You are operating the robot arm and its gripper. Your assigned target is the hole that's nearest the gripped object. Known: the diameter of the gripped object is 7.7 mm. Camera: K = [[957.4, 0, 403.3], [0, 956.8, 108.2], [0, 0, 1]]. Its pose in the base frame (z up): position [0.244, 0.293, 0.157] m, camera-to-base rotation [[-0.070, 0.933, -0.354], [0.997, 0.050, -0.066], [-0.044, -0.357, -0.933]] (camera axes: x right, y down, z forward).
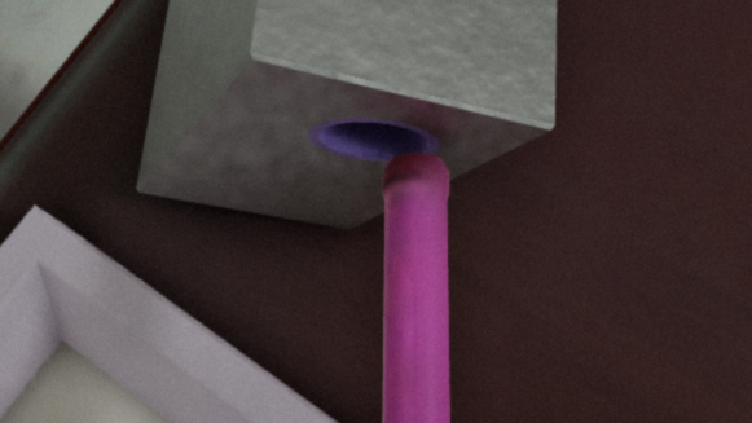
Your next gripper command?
Swing the gripped object's tail end 4 degrees to the left, pivoting on its leading end. Move the gripped object 5.2 mm to the left and 3.1 mm away from the viewer. Then guide it straight in.
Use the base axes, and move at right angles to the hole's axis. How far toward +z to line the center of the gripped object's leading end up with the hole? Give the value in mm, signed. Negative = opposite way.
-2.7
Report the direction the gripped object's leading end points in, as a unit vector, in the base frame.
[-1.00, -0.07, 0.00]
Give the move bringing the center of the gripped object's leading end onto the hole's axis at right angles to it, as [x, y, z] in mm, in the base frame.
[0.0, -5.4, -2.7]
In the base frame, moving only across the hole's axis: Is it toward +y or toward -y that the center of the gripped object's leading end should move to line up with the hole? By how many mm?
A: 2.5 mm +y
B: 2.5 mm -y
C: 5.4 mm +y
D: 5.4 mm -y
D
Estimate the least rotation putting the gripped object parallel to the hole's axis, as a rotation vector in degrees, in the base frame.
[0, 0, -4]
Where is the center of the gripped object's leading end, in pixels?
(415,160)
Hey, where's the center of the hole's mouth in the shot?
(373,141)
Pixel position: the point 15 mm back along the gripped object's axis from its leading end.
(416,288)
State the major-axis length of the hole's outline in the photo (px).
111
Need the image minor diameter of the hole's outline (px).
36
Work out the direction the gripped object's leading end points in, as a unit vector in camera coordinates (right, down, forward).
[0.00, -0.93, 0.36]
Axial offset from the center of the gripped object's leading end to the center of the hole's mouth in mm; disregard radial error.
3.0 mm
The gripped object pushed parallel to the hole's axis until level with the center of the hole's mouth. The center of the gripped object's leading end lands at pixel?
(417,136)
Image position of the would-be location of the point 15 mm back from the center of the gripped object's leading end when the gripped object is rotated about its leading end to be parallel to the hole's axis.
(407,287)
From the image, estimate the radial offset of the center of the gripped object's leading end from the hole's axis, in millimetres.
6.0
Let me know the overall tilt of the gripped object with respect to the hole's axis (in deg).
4
